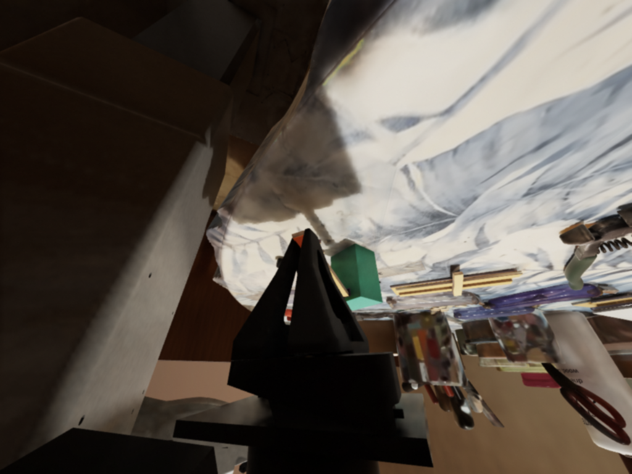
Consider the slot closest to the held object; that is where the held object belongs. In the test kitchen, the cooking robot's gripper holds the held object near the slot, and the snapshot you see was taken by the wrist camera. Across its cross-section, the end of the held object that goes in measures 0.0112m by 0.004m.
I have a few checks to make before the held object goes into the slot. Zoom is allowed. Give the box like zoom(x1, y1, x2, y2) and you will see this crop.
zoom(300, 250, 400, 350)
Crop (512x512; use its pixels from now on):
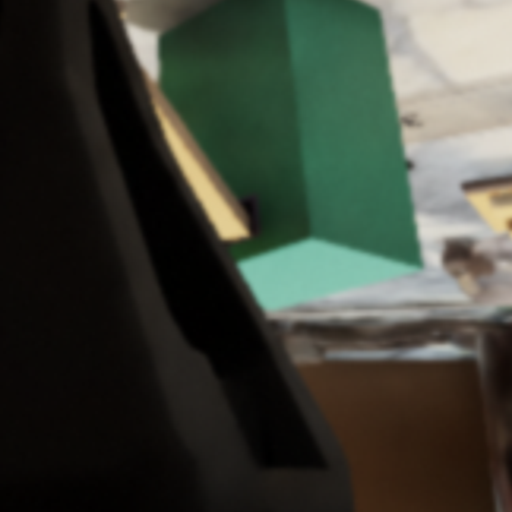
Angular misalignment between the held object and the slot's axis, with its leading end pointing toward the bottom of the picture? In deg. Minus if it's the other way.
+18
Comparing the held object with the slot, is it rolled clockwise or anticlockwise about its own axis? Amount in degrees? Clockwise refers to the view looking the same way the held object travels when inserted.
anticlockwise, 3 deg
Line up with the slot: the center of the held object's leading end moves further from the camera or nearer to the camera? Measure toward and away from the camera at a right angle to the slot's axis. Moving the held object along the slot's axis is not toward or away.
further
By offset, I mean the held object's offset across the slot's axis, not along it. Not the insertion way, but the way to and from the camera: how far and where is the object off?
2 mm too close to the camera
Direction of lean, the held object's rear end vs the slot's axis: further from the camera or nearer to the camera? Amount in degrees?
nearer, 23 deg
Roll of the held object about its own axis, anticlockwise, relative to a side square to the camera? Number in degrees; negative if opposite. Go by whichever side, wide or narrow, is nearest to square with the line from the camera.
-33
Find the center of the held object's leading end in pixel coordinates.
(220, 230)
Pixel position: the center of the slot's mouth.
(227, 224)
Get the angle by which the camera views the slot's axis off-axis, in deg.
48 deg
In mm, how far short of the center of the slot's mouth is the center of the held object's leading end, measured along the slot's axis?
3 mm
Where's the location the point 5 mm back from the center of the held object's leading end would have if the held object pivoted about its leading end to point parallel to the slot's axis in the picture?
(201, 225)
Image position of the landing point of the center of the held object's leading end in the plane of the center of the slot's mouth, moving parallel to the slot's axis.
(232, 233)
